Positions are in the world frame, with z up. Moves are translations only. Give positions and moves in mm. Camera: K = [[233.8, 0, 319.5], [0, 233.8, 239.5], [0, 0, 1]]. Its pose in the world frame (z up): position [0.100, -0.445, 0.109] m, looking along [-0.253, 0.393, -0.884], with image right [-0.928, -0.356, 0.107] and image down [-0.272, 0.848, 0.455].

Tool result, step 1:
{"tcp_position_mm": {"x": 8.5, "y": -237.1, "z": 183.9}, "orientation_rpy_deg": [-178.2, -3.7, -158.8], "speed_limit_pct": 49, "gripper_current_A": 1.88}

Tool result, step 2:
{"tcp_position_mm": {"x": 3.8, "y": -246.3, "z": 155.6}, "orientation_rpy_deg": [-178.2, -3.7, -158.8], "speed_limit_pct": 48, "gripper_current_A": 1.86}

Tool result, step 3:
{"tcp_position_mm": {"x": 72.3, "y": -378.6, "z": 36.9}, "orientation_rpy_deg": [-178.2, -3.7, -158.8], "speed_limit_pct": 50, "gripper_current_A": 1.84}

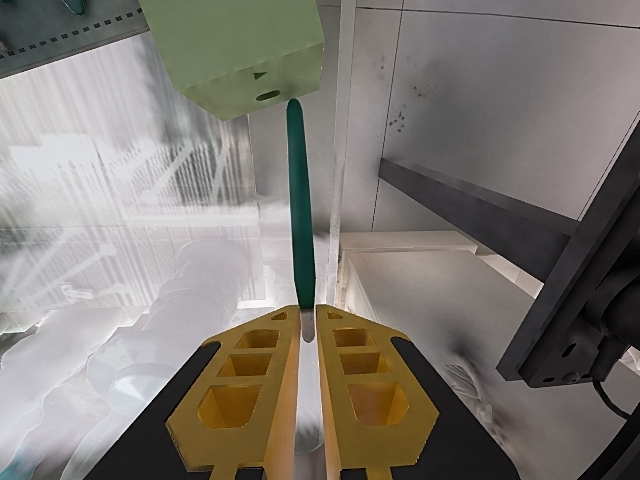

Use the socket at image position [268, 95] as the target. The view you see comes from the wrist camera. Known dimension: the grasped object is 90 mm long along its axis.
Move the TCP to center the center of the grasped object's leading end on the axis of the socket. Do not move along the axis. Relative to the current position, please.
{"x": 6.3, "y": 3.6, "z": 3.9}
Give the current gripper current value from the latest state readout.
1.84 A
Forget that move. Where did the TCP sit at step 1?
{"x": 8.5, "y": -237.1, "z": 183.9}
